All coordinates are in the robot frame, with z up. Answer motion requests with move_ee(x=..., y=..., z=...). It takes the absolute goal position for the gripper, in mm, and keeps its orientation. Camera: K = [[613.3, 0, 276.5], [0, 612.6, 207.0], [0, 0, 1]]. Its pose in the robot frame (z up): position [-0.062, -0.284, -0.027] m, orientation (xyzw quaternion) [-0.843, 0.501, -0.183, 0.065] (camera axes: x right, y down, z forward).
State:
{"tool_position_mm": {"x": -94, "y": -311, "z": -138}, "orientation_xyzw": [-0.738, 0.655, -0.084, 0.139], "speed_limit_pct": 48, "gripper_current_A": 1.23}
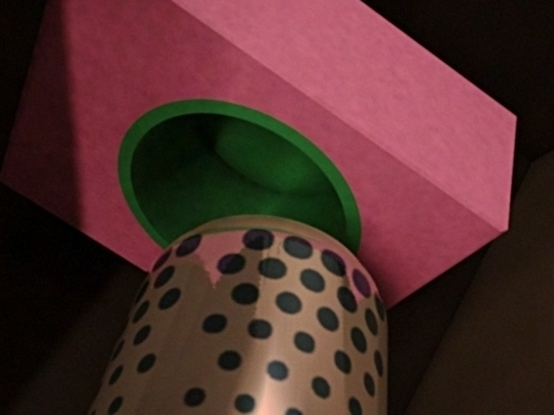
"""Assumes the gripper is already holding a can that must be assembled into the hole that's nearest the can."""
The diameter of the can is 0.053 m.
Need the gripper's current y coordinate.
-311
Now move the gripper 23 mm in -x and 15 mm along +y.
move_ee(x=-117, y=-296, z=-138)
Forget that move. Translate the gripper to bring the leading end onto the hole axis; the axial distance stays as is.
move_ee(x=-95, y=-296, z=-140)
